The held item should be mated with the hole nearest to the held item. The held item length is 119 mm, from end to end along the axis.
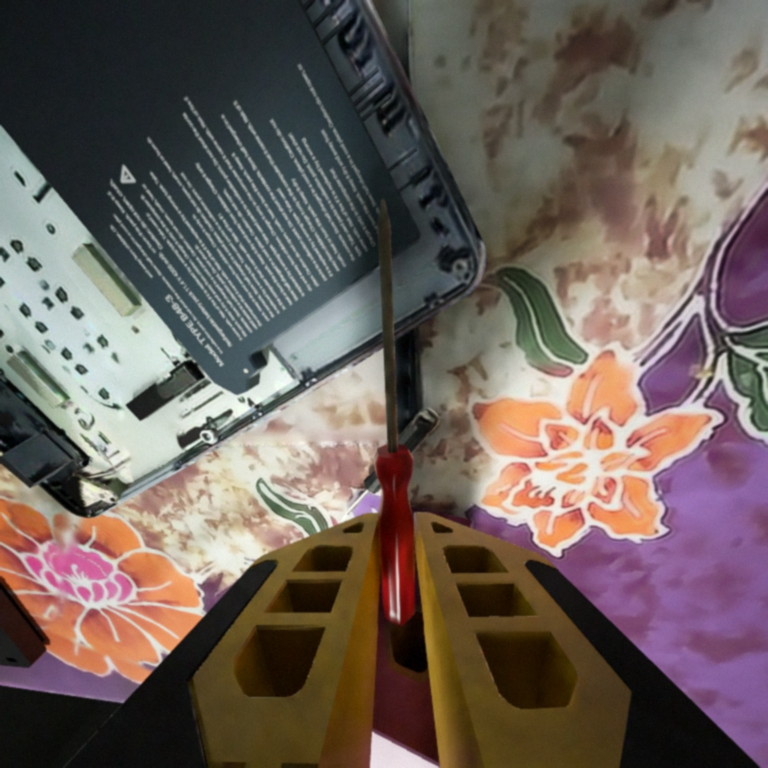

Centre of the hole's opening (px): (414, 638)
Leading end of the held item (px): (399, 613)
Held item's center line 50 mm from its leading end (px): (393, 476)
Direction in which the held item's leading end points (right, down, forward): [0.04, 0.97, 0.24]
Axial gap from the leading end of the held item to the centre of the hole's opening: 7.0 mm
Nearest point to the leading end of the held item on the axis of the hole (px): (413, 624)
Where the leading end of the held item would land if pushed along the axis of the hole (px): (400, 627)
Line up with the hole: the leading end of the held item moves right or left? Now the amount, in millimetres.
Right, 4.4 mm
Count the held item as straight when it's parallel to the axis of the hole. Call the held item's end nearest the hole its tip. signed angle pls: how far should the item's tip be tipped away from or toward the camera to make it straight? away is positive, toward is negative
+6°
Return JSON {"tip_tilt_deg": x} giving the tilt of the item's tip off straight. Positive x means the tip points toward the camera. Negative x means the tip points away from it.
{"tip_tilt_deg": 6}
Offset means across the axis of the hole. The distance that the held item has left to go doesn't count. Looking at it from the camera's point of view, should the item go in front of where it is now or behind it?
front
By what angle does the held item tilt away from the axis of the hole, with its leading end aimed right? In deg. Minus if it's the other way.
-1
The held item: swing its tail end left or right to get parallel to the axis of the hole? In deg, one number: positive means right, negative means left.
-1
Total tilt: 6 degrees
